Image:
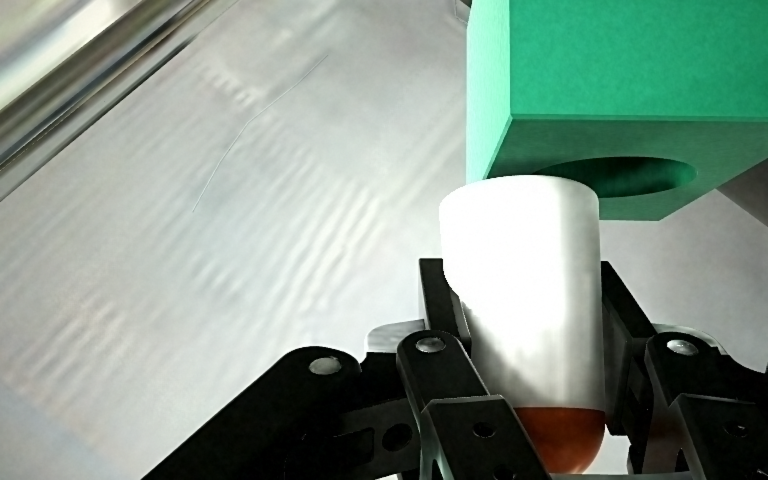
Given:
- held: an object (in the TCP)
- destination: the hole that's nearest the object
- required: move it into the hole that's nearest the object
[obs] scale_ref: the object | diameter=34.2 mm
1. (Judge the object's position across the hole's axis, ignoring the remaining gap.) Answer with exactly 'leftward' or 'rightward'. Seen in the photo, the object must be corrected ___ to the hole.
rightward
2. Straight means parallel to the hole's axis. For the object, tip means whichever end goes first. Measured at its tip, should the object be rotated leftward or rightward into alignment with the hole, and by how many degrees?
Rightward, 3°
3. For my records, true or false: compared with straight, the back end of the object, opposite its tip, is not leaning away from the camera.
True
